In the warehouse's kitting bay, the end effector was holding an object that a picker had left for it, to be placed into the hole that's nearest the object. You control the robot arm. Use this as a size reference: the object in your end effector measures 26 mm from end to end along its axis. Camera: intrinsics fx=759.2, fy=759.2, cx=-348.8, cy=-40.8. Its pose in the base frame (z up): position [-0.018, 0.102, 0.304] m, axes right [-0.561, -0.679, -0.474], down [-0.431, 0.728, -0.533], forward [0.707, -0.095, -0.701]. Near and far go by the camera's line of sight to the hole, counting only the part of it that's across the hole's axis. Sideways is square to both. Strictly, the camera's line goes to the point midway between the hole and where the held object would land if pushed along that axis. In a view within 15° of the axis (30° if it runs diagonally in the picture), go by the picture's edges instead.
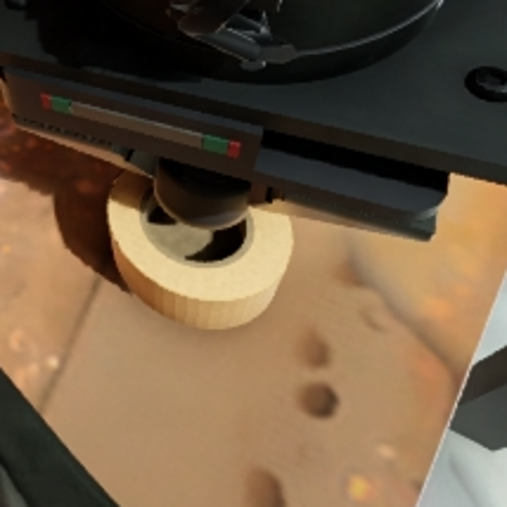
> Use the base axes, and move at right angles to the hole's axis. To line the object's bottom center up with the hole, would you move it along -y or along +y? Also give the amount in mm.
7 mm +y
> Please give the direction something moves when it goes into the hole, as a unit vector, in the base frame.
[0.00, 0.00, -1.00]
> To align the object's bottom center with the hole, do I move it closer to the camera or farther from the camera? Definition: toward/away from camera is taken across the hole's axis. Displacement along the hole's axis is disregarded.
Closer
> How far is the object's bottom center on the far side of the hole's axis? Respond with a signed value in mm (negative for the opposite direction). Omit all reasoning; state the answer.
7
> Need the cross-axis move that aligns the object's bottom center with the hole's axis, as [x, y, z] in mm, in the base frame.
[-2.4, 6.8, 0.0]
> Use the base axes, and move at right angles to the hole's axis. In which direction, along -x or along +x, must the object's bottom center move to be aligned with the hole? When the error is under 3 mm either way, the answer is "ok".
ok
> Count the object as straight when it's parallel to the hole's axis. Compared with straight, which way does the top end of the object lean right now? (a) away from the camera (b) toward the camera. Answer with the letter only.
a
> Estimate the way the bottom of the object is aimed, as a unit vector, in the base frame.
[-0.04, 0.14, -0.99]
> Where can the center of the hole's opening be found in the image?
(194, 219)
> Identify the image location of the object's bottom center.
(200, 193)
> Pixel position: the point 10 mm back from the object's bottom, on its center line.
(203, 177)
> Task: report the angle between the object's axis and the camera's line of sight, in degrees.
26
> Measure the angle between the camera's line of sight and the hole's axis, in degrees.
17
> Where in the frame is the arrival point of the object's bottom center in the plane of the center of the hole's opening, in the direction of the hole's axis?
(200, 196)
